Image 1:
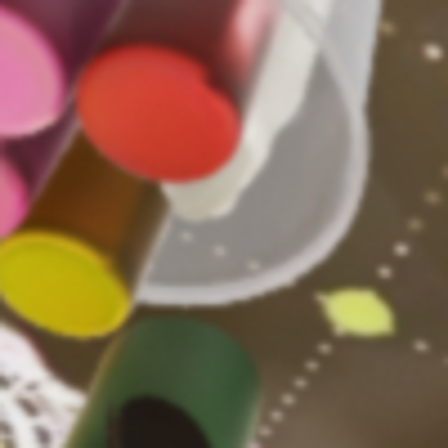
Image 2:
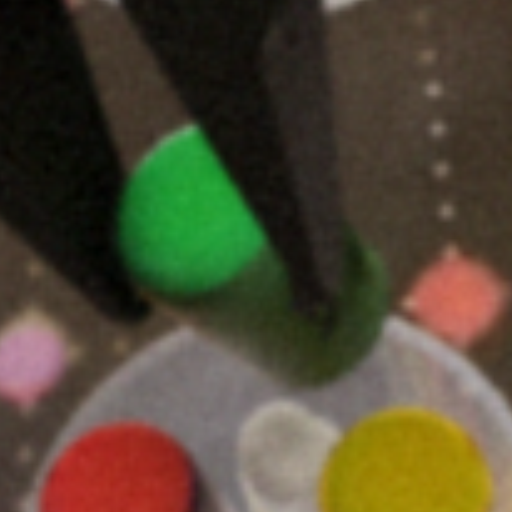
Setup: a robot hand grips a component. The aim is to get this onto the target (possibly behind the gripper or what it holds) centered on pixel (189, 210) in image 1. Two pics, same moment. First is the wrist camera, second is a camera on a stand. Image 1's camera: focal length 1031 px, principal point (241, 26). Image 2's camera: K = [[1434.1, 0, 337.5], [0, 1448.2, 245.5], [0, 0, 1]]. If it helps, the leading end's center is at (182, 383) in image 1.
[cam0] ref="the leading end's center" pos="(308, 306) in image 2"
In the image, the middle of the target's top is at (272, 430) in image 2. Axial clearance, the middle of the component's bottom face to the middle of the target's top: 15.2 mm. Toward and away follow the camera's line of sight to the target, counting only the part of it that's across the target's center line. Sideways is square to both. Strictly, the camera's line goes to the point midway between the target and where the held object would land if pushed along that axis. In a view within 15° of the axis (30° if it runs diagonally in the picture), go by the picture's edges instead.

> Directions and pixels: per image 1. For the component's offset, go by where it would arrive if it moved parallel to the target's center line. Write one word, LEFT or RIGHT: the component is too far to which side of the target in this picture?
RIGHT
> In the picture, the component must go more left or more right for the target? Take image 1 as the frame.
More left
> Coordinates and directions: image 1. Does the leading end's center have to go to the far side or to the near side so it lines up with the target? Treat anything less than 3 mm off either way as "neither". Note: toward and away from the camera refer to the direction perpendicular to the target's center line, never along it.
Near side
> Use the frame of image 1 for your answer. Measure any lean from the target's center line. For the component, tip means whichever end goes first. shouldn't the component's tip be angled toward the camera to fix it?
yes
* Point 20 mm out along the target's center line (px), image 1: (127, 360)
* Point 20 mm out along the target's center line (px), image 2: (228, 358)
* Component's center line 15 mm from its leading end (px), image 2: (241, 247)
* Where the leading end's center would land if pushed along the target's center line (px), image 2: (334, 365)
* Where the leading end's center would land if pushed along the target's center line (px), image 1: (221, 271)
